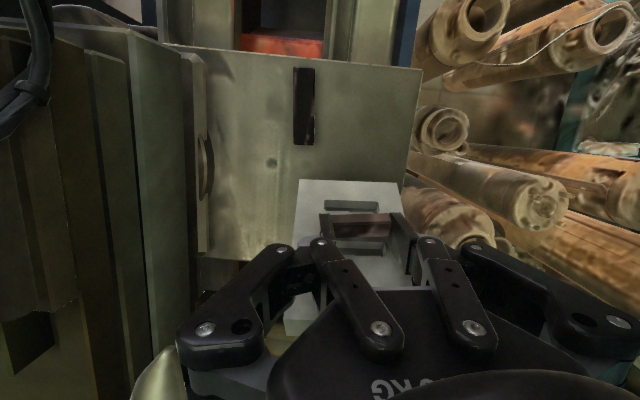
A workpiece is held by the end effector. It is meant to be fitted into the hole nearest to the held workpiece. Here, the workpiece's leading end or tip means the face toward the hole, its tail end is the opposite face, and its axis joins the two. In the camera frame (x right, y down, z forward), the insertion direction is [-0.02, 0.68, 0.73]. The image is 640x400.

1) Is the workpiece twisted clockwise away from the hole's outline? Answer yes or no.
No
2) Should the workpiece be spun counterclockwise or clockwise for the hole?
Clockwise
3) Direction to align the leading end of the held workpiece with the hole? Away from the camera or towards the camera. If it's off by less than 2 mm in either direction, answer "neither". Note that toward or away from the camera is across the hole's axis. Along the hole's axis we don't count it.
Towards
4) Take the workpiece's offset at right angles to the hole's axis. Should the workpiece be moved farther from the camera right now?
No
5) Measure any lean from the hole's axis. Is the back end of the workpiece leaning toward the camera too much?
No
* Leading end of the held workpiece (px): (358, 232)
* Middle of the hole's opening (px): (354, 248)
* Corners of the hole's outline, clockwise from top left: (323, 239), (384, 242), (387, 256), (322, 254)
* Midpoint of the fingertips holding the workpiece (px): (358, 226)
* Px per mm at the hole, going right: 1.6
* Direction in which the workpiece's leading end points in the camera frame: [0.00, 0.72, 0.69]
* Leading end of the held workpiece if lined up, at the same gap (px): (355, 243)
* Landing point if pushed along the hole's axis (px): (357, 238)
